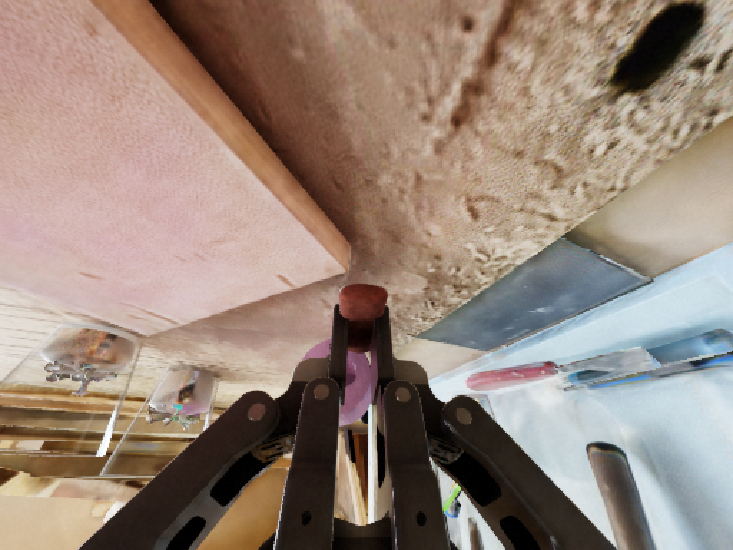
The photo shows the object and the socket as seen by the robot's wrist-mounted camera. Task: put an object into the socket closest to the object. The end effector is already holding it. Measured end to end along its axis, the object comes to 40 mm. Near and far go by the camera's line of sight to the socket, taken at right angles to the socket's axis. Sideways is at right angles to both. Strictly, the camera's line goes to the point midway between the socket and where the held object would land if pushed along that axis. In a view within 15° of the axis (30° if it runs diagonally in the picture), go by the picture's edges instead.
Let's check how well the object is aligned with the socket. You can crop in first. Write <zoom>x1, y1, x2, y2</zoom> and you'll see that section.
<zoom>250, 260, 430, 440</zoom>
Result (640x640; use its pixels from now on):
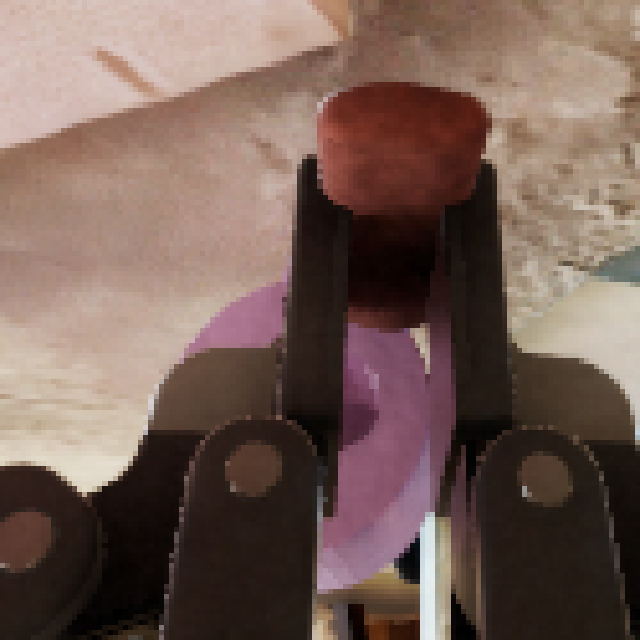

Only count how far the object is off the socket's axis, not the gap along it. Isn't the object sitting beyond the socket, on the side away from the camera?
Yes
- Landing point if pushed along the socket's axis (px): (389, 315)
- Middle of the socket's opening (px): (295, 405)
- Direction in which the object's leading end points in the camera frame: [-0.08, 0.70, 0.71]
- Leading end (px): (385, 296)
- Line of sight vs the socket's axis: 19°
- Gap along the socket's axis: 7.3 mm
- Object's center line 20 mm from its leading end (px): (393, 215)

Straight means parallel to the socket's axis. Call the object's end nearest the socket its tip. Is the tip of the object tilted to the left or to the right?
The tip is tilted to the left.

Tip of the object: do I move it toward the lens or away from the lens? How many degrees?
Away from the lens, 4°

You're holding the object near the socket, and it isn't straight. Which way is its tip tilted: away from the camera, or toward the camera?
toward

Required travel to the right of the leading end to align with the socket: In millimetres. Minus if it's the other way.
-17.0

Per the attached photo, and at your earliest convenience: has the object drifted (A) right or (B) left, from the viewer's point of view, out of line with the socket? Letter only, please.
A
